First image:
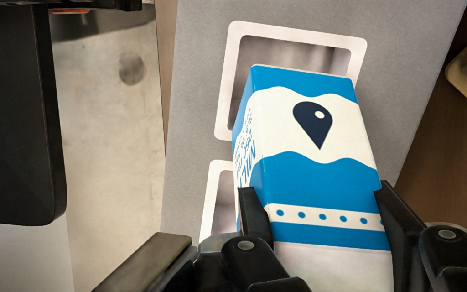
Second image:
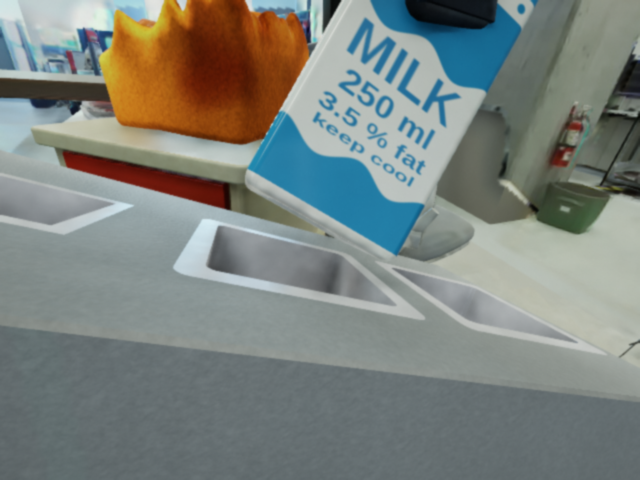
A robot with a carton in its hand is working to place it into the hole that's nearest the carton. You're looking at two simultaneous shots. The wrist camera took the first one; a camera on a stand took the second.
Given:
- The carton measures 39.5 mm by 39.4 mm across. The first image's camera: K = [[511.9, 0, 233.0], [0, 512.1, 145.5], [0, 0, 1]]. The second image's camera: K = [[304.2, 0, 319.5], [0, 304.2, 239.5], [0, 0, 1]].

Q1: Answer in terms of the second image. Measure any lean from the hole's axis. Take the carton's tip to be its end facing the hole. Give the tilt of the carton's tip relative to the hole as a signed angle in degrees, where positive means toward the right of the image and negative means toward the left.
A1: -12.4°
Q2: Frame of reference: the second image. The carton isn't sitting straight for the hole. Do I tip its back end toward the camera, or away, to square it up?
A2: Toward
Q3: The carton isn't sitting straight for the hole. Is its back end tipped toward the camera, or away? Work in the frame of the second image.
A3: Away
